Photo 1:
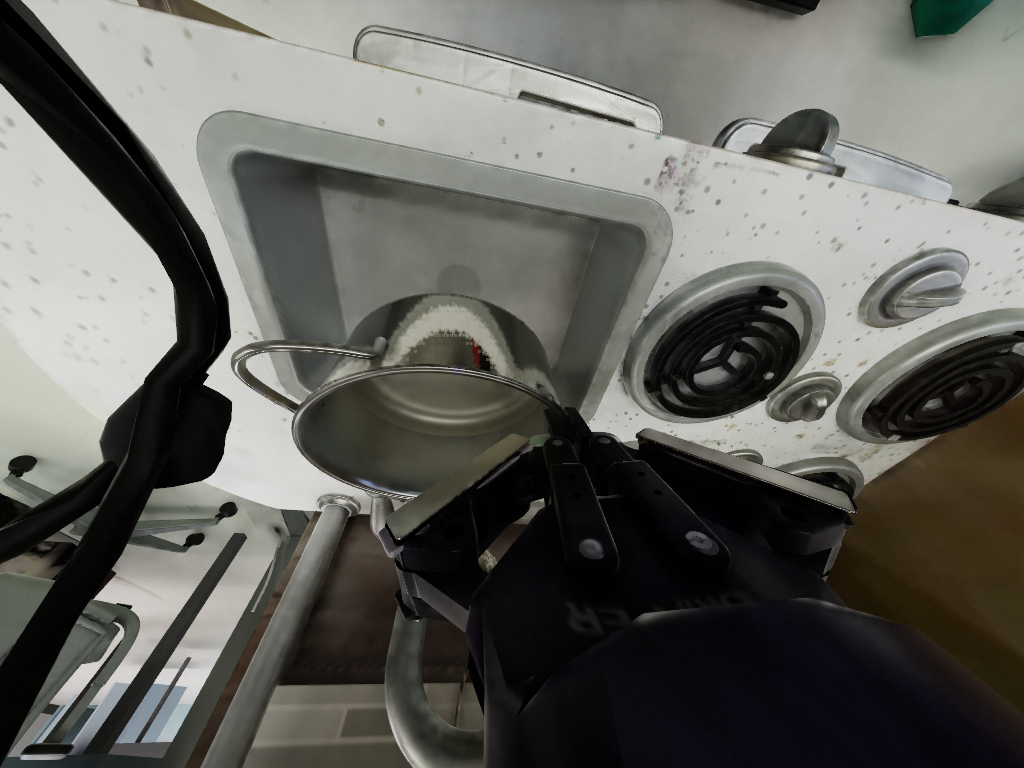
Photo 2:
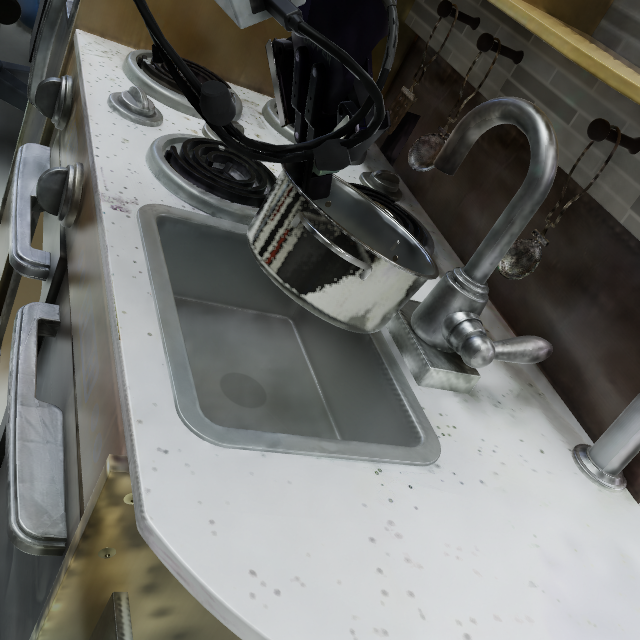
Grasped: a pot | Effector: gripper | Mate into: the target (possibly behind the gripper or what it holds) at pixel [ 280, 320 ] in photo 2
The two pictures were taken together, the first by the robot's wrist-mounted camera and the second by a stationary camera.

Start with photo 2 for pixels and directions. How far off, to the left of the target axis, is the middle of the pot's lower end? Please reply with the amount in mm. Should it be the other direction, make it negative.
-6.9
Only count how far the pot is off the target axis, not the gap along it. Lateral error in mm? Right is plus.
6.9 mm
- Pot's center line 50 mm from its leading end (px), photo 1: [445, 436]
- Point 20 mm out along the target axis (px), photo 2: [292, 298]
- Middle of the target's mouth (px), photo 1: [450, 325]
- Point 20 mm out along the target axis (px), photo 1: [446, 340]
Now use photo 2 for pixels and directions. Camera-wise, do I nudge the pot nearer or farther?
nearer
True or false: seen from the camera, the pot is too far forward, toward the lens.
False
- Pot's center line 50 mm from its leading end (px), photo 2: [352, 228]
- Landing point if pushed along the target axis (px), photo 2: [292, 317]
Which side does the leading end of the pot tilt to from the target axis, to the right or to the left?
Left
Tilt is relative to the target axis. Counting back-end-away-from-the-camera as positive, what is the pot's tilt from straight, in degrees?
8.8 degrees
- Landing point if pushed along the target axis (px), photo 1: [458, 341]
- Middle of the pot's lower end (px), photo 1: [452, 366]
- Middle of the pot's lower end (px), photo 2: [311, 284]
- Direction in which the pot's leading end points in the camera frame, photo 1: [-0.05, -0.76, 0.64]
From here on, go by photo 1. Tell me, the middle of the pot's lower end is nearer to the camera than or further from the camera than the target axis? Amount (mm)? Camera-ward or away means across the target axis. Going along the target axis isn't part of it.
Further, 10.7 mm
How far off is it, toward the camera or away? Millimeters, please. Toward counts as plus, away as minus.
-10.7 mm
